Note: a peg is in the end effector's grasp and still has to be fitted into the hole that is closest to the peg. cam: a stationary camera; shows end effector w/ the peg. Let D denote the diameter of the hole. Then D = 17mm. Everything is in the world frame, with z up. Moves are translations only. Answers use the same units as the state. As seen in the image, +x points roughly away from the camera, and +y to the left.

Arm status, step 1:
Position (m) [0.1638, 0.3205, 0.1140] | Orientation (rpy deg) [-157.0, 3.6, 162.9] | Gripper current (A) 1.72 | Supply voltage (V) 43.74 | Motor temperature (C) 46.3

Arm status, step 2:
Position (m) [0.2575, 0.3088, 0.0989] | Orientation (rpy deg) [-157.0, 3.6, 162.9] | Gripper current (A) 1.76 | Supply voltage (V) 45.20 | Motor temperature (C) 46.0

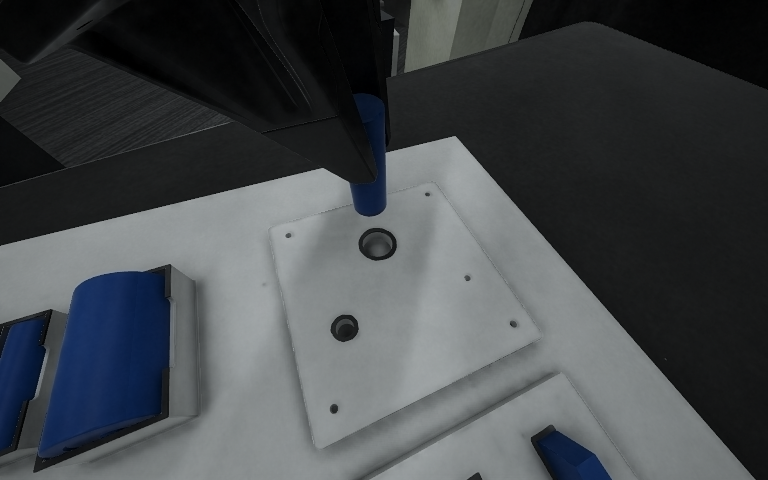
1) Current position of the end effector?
[0.2575, 0.3088, 0.0989]
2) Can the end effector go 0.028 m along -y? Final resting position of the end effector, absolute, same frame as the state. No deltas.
[0.2575, 0.2808, 0.0989]
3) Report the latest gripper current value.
1.76 A
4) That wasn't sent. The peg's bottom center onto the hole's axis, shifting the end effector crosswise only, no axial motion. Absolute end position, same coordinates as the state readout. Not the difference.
[0.2523, 0.3048, 0.0989]
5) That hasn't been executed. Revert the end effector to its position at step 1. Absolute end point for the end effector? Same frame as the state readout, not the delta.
[0.1638, 0.3205, 0.1140]
